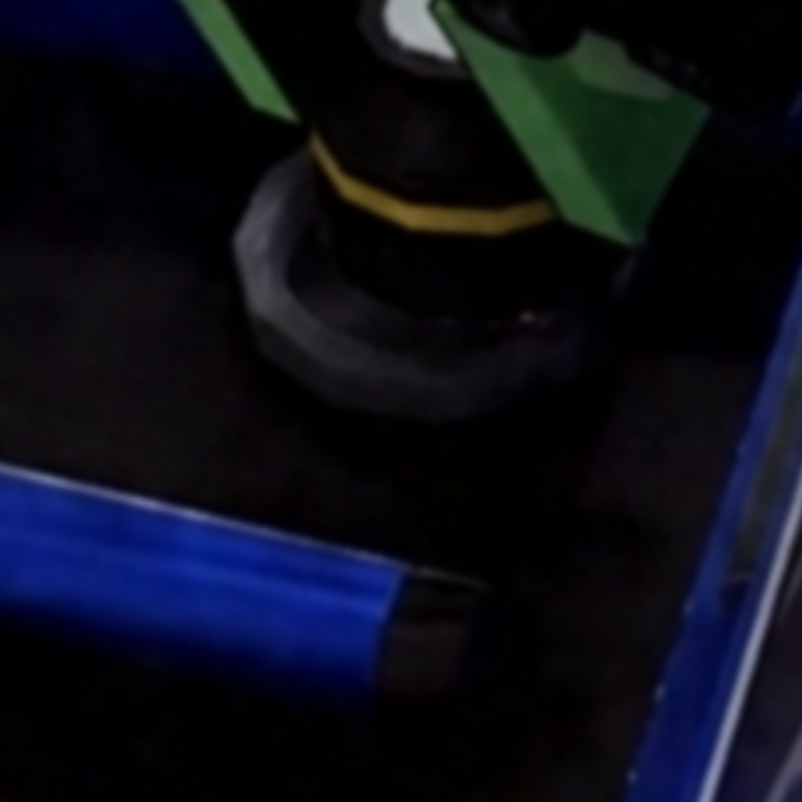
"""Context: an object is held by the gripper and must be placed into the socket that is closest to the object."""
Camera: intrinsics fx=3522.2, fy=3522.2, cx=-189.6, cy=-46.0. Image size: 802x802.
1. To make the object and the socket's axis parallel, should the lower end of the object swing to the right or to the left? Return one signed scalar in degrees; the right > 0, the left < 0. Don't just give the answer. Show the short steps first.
Lower end at (476, 229)
10 mm back along its center line: (473, 143)
If it were straight, that would be at (467, 149)
The difference has a component of 7.7 px to the right
At about 11.18 px/mm, that's 7.7 / 11.18 = 0.7 mm
Its top leans asin(0.7 / 10) = 4° that way, so its lower end points to the left
Answer: 4

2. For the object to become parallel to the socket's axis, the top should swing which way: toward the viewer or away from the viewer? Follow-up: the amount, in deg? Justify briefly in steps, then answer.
If it were straight, the object would be seen about 47° from end-on
It's seen about 51° from end-on
Its top leans 51 - 47 = 4° away from the viewer, so its lower end points toward the viewer
Answer: 4° toward

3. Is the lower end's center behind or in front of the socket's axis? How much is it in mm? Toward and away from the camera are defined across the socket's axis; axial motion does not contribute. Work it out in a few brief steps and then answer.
Lower end at (476, 229), socket at (438, 232)
Gap along the axis ≈ 5.4 mm
Pushed straight in, it lands at (482, 272)
Its miss has a component of 44.1 px toward the viewer
Scale that way ≈ 7.34 px/mm
Offset = 44.1 / 7.34 = 6.0 mm
Answer: 6.0 mm in front
